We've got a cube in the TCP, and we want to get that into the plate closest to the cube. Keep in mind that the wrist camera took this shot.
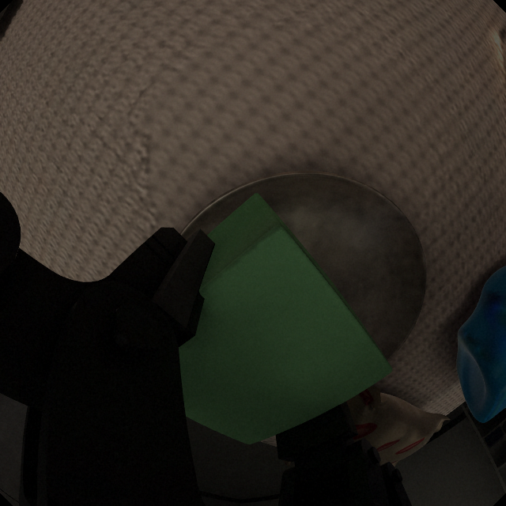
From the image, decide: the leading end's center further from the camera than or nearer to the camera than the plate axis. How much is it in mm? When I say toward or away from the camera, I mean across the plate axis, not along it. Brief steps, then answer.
Leading end at [250, 282], plate at [301, 324]
Gap along the axis ≈ 7.5 mm
Pushed straight in, it lands at [251, 273]
Its miss has a component of 57.7 px nearer to the camera
Scale that way ≈ 1.85 px/mm
Offset = 57.7 / 1.85 = 31.2 mm
Answer: nearer, 31.2 mm

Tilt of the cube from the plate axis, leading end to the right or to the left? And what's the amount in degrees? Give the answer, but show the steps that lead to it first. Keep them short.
Leading end at [250, 282]
30 mm back along its center line: [254, 331]
If it were straight, that would be at [247, 332]
The difference has a component of 7.1 px to the right
At about 3.51 px/mm, that's 7.1 / 3.51 = 2.0 mm
Its tail end leans asin(2.0 / 30) = 4° that way, so its leading end points to the left
Answer: left, 4°

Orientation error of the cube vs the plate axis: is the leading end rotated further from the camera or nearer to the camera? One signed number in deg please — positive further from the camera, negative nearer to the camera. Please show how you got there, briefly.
If it were straight, the cube would be seen about 29° from end-on
It's seen about 28° from end-on
Its tail end leans 29 - 28 = 1° nearer to the camera, so its leading end points further from the camera
Answer: 1
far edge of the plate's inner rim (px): [304, 400]
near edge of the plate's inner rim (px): [287, 177]
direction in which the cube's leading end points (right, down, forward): [-0.04, -0.36, 0.93]
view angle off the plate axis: 40°
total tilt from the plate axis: 4°
